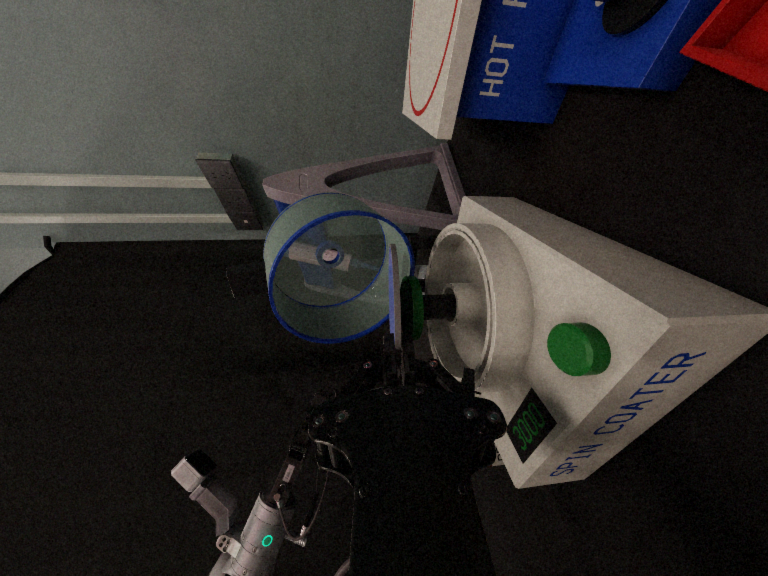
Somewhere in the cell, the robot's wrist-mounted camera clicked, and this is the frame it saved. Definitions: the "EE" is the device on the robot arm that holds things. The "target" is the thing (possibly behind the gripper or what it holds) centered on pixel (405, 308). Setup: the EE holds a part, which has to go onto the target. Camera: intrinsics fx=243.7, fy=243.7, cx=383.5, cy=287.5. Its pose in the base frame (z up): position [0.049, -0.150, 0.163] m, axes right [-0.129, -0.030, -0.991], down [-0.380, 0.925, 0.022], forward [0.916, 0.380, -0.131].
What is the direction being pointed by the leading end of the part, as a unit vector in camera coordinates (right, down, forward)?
[1.00, -0.03, 0.01]

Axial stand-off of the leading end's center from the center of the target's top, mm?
7.8 mm

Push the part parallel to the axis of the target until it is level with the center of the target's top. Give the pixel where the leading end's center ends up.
(404,308)

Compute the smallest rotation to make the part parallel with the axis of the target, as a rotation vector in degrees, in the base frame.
[3, -6, 0]

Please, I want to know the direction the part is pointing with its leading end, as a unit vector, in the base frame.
[-0.11, -0.05, -0.99]

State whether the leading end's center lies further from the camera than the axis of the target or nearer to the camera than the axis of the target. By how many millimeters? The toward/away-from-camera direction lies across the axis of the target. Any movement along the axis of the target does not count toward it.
Hard to tell from this view: somewhere between 1.0 mm nearer and 16.0 mm further. A closer look or another angle would help.

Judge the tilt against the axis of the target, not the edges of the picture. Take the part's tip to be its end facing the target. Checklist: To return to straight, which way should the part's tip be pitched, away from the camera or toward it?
The tip should be pitched 7° away from the camera.

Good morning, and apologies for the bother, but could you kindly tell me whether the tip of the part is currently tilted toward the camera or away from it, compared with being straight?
Toward

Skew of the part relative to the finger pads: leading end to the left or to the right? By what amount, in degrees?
Hard to tell from this view: somewhere between 64° right and 114° right. I'd look again from closer, or from another side.

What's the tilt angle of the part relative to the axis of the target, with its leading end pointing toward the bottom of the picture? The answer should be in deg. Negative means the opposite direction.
0

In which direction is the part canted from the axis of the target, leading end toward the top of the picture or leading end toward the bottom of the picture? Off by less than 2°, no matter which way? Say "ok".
ok

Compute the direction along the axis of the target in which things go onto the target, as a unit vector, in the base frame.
[0.00, 0.00, -1.00]

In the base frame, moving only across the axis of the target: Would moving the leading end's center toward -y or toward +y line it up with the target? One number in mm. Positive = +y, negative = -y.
-1.9
